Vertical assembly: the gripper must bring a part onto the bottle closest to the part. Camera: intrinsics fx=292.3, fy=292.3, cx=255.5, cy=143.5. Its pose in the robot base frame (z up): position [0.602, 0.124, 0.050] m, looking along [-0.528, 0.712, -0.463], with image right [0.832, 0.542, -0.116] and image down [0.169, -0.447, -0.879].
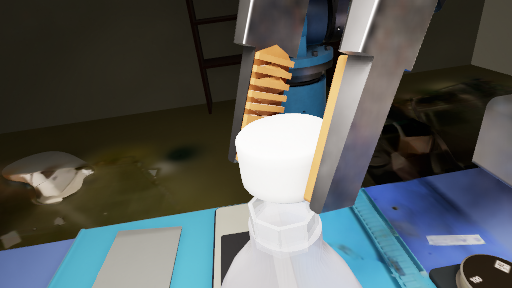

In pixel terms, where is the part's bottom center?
(288, 175)
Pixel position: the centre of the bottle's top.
(282, 204)
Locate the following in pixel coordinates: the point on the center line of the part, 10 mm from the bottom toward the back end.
(285, 149)
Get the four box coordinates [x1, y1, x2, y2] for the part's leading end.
[242, 152, 335, 206]
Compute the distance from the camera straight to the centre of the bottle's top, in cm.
10.4 cm
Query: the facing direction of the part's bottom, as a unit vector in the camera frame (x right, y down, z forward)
[0.13, 0.88, 0.46]
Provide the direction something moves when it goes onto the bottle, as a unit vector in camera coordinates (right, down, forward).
[0.12, 0.88, 0.46]
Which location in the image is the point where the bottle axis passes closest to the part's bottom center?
(279, 175)
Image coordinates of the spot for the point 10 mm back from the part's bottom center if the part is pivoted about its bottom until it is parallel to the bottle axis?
(286, 149)
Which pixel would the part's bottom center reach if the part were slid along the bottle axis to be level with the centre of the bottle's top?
(290, 205)
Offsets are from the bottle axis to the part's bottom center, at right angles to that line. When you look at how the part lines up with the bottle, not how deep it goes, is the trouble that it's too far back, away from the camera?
No
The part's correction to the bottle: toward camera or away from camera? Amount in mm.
Away from camera, 1 mm.
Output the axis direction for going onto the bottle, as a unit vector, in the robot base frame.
[0.00, 0.00, -1.00]
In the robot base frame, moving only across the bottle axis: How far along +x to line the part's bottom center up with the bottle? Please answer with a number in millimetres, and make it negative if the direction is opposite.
-3
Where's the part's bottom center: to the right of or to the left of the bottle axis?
right
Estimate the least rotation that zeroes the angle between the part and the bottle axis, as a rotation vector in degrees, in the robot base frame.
[0, 1, 0]
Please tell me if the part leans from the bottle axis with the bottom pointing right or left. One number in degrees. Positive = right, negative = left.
1
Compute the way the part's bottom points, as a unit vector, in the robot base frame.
[0.01, 0.01, -1.00]
